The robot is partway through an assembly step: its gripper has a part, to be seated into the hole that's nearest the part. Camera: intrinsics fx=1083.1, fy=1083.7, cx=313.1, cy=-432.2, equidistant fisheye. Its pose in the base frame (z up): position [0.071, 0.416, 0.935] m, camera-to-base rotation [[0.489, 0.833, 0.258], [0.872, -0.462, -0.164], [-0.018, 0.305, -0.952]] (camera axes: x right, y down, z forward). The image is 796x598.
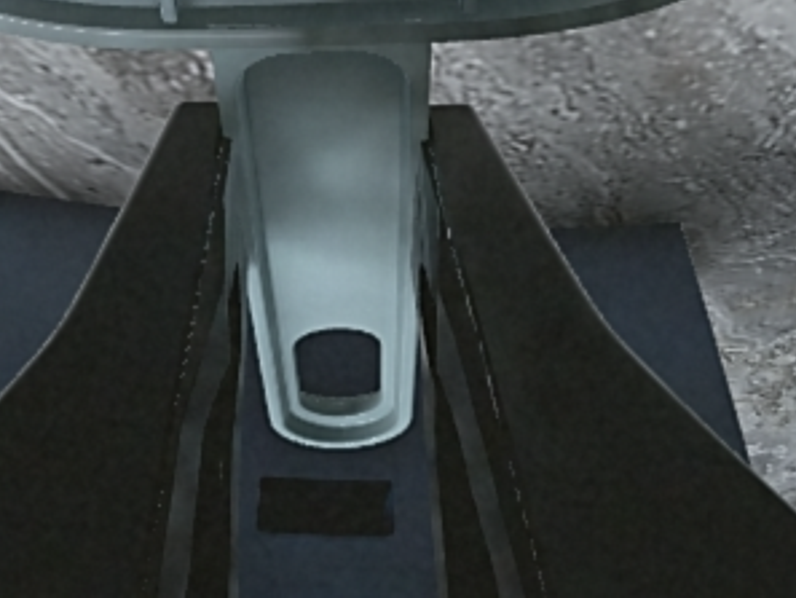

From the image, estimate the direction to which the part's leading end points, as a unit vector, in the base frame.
[0.90, -0.44, -0.03]
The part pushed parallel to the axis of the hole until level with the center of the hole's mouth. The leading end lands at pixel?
(326, 496)
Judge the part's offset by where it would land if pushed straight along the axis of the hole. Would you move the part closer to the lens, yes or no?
Yes
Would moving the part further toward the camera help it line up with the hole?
Yes
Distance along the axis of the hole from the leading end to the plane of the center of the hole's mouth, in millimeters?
25.6 mm
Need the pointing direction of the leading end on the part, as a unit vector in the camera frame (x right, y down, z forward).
[0.05, 0.94, 0.33]
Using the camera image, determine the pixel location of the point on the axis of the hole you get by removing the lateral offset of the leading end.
(342, 436)
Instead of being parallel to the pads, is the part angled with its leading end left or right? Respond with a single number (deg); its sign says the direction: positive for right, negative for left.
1
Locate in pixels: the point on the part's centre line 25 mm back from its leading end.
(335, 336)
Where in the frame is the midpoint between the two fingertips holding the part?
(329, 164)
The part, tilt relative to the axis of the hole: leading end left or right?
right
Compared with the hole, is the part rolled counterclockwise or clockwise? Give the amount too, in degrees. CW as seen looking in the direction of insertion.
counterclockwise, 1°
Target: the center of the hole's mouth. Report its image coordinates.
(326, 507)
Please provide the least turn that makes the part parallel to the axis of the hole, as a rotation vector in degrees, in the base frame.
[-1, -1, -7]
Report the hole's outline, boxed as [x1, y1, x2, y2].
[256, 476, 395, 536]
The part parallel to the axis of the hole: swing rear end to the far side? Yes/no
yes
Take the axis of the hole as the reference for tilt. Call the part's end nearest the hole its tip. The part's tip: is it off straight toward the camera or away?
Away, by 3°.
